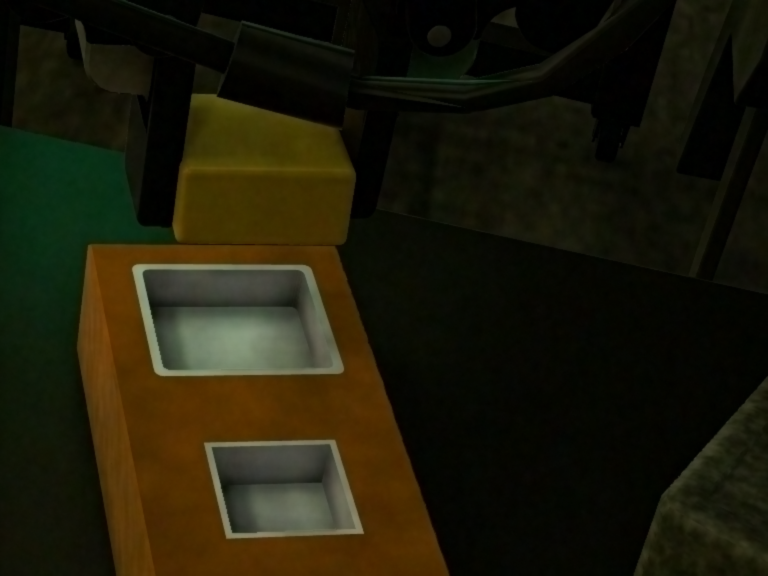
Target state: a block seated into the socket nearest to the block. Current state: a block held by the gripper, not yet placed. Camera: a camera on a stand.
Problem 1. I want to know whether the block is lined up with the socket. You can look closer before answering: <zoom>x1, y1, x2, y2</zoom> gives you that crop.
<zoom>30, 20, 450, 440</zoom>
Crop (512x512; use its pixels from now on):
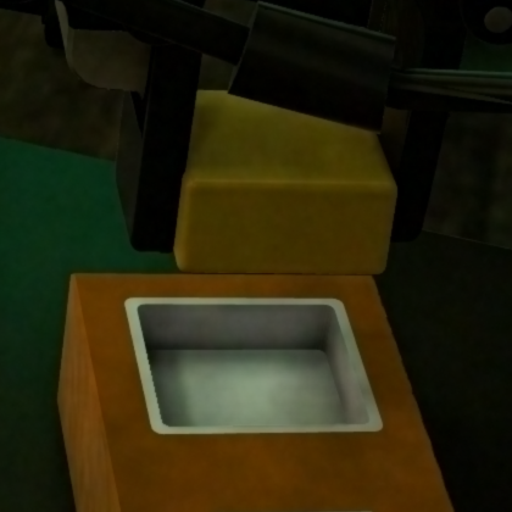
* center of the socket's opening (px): [251, 363]
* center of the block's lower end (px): [267, 225]
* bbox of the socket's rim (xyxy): [135, 304, 371, 426]
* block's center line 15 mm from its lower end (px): [278, 141]
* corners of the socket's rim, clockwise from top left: [135, 304], [332, 304], [371, 424], [163, 426]
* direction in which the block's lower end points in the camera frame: [-0.14, 0.83, 0.53]
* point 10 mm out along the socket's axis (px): [259, 313]
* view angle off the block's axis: 60°
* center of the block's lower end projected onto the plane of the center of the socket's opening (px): [245, 356]
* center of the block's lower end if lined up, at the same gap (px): [273, 231]
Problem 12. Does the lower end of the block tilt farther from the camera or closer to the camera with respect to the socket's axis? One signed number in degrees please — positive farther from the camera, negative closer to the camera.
-4
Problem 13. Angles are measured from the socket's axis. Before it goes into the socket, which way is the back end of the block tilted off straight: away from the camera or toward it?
The back end is tilted 4° away from the camera.
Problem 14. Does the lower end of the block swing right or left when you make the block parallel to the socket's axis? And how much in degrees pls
left, 2°
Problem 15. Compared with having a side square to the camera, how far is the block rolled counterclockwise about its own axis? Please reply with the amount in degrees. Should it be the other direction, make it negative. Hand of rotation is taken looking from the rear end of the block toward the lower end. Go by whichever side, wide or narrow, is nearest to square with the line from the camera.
12
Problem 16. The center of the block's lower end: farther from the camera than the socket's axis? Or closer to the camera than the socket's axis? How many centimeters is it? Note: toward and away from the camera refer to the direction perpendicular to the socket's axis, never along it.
farther, 0.15 cm
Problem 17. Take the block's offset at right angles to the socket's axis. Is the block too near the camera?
No
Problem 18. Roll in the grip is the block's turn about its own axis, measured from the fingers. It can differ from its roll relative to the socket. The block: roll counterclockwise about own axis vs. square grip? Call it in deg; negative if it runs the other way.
-1
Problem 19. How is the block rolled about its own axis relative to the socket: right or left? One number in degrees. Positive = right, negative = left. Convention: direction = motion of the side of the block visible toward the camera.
-2
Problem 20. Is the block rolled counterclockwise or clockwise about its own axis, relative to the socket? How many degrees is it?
clockwise, 2°
